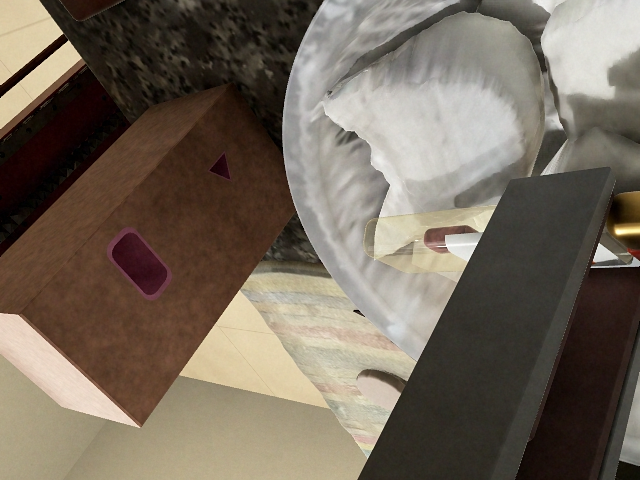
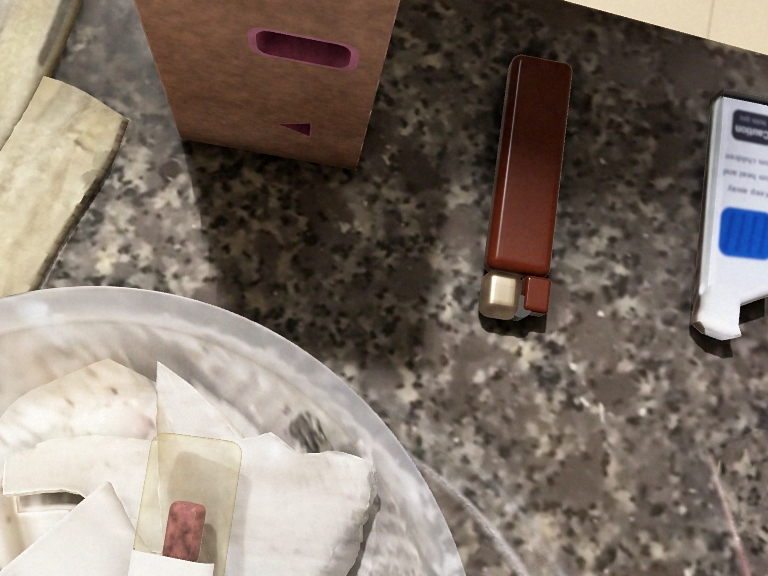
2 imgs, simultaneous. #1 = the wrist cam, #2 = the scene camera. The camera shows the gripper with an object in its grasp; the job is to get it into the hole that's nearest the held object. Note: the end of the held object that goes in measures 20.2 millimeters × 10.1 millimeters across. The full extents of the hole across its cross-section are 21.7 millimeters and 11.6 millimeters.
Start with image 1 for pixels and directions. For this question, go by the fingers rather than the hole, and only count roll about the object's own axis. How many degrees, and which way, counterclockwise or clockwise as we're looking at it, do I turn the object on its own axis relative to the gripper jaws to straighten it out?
26.7 degrees clockwise
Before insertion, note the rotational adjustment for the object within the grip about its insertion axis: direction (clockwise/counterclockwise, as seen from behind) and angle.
Clockwise, 26.7°
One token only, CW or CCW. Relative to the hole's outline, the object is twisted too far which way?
CCW
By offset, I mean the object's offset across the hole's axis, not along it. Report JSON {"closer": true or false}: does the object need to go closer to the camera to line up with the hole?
{"closer": true}
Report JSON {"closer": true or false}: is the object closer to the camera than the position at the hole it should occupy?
{"closer": false}
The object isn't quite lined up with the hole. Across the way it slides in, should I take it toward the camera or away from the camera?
toward
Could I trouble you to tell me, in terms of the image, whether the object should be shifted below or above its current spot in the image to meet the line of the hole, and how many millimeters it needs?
Below, 3.0 mm
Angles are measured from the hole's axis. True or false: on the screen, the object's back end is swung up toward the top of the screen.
True
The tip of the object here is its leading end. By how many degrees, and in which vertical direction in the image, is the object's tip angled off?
1.7° down
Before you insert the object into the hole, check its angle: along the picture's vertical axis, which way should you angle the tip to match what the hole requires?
Up
